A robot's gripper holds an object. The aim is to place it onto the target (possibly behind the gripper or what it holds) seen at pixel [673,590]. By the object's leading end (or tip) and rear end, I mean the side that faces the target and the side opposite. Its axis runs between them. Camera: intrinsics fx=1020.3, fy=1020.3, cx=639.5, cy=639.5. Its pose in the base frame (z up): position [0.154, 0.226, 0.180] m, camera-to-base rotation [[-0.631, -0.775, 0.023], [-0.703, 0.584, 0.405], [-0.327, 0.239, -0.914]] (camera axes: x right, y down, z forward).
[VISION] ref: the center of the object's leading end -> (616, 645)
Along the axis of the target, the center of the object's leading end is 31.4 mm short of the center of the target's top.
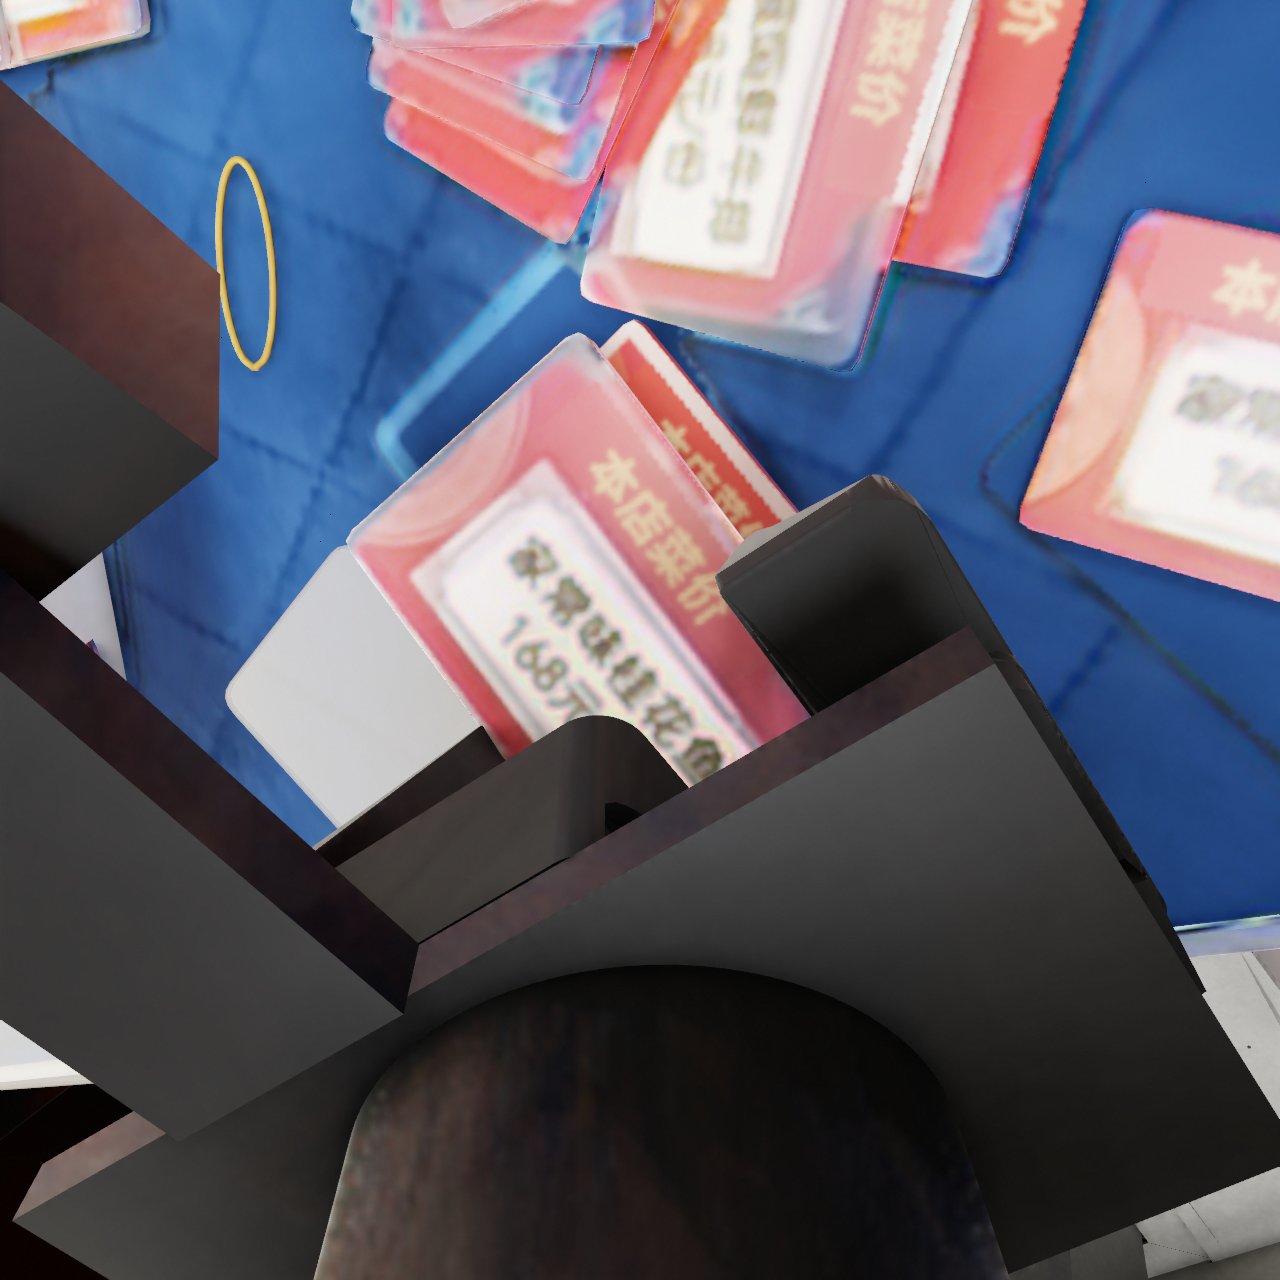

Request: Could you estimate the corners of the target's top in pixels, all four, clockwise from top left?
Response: (632, 311), (938, 682), (709, 841), (439, 508)
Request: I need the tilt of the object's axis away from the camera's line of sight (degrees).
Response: 18°
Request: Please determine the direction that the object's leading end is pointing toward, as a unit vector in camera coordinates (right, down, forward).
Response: [0.24, -0.15, 0.96]
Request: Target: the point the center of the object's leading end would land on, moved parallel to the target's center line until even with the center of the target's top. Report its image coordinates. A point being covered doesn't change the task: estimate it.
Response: (669, 608)
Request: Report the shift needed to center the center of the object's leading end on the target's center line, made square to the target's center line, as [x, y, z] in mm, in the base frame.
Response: [2.3, -3.2, 0.0]
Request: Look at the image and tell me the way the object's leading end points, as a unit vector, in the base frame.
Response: [-0.02, 0.13, -0.99]
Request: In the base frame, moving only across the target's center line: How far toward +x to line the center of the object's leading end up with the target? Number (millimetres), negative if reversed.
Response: +2.3
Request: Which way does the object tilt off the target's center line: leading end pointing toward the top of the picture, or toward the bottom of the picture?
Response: down
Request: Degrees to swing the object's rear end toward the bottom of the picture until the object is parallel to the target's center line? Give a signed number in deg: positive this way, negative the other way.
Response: +6
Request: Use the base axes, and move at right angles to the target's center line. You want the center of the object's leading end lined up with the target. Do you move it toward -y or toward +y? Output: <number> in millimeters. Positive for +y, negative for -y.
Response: -3.2
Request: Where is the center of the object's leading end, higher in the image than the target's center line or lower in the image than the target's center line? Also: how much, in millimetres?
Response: lower, 3.9 mm
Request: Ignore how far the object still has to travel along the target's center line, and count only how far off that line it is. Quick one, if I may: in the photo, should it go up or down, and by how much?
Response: Up, 3.9 mm
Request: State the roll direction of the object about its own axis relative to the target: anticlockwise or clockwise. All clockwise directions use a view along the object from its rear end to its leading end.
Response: clockwise
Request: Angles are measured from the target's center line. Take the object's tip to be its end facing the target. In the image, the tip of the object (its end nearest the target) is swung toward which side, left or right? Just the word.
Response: left
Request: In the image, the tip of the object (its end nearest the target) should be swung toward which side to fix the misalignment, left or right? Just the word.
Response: right
